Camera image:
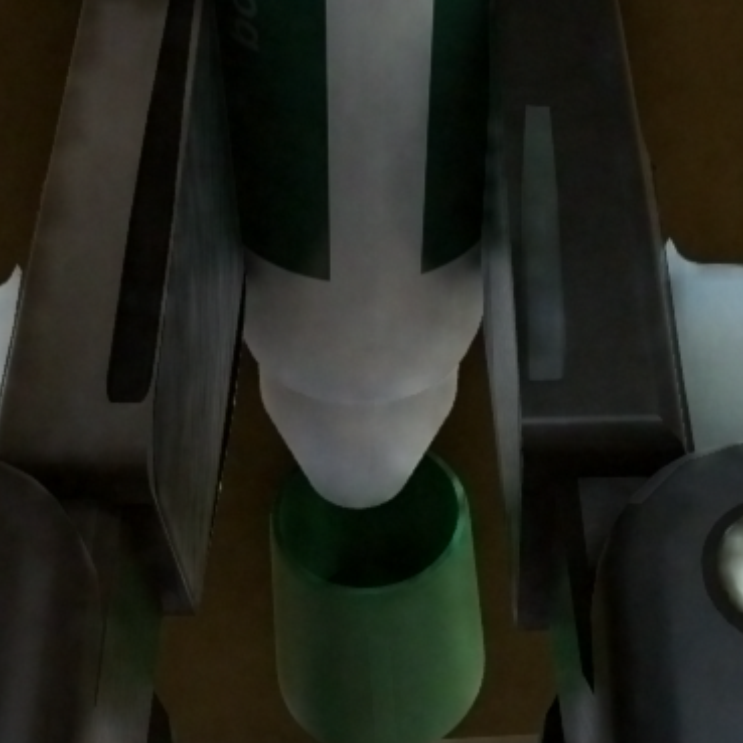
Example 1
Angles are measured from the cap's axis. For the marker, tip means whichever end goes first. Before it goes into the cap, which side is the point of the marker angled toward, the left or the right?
It's angled toward the left.
